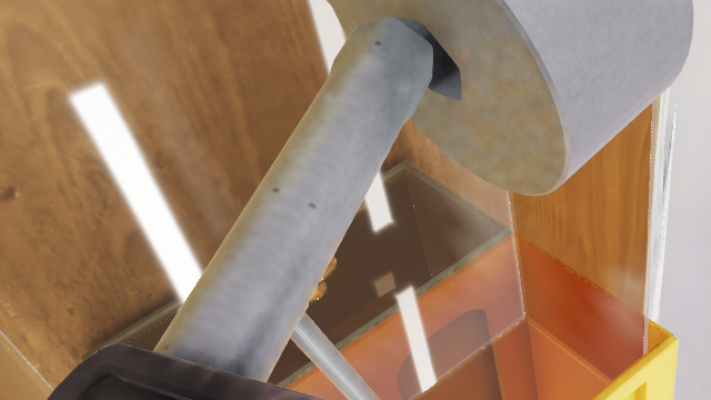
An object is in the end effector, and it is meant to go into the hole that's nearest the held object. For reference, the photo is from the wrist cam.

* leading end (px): (394, 52)
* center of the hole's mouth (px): (426, 58)
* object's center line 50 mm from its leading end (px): (259, 281)
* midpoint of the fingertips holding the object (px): (211, 366)
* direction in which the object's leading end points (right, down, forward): [0.42, -0.77, 0.48]
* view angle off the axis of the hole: 68°
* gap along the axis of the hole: 8 mm
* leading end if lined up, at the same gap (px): (397, 82)
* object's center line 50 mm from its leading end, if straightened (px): (175, 231)
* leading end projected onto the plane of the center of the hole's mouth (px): (425, 27)
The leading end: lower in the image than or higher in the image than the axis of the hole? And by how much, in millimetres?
higher, 5 mm
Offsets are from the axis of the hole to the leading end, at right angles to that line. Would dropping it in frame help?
Yes
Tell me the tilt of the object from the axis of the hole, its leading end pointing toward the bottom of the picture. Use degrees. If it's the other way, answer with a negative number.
-16
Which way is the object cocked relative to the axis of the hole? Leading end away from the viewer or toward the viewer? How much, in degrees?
away, 23°
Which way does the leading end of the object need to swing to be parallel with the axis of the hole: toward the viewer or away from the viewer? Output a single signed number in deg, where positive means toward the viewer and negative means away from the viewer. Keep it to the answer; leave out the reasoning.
23
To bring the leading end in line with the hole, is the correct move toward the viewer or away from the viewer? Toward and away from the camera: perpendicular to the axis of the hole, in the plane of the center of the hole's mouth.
away
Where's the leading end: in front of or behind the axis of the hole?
in front
